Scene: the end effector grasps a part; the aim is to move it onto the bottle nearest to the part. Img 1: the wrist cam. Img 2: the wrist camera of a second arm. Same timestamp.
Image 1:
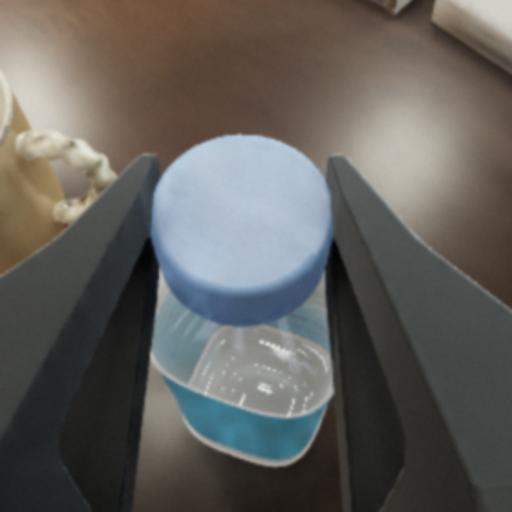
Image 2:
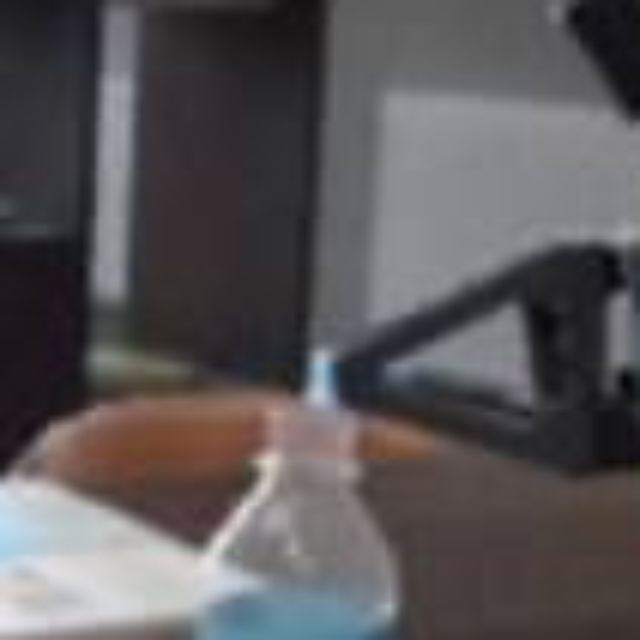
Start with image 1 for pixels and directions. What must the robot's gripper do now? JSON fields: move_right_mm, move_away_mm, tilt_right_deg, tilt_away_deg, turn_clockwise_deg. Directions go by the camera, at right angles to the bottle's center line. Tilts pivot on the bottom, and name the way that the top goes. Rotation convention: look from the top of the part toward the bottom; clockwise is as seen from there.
{"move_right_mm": 3.1, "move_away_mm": 14.2, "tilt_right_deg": -1, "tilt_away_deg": 4, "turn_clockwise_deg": 0}
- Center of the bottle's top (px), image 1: (257, 191)
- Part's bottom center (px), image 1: (242, 248)
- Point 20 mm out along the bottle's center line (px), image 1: (257, 128)
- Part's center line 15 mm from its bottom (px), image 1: (241, 210)
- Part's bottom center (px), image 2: (359, 410)
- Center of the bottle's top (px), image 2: (312, 413)
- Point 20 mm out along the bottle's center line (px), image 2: (317, 349)
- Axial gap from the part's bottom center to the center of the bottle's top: 2.9 mm
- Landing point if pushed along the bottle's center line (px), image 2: (358, 419)
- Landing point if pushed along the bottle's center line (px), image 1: (243, 255)
